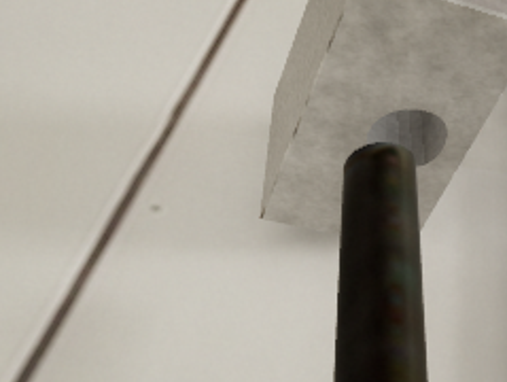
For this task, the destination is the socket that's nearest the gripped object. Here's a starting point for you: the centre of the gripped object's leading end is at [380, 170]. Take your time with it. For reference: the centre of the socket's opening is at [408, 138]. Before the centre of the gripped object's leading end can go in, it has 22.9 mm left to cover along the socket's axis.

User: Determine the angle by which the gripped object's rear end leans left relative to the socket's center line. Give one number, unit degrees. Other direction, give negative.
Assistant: 0.6
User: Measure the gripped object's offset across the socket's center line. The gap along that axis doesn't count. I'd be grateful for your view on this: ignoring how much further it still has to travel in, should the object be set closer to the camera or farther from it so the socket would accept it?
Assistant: farther
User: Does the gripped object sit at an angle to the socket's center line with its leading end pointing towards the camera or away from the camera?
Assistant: Away
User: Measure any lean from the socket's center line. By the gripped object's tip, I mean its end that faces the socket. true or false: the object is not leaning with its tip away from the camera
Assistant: false
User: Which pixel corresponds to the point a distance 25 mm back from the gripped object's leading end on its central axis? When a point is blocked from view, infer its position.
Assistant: [381, 243]
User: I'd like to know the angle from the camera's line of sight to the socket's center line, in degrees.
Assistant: 43.5
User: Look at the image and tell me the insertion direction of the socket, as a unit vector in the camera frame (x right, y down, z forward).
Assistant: [-0.07, -0.69, 0.72]
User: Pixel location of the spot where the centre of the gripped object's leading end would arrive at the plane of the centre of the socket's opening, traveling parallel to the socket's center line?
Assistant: [379, 108]
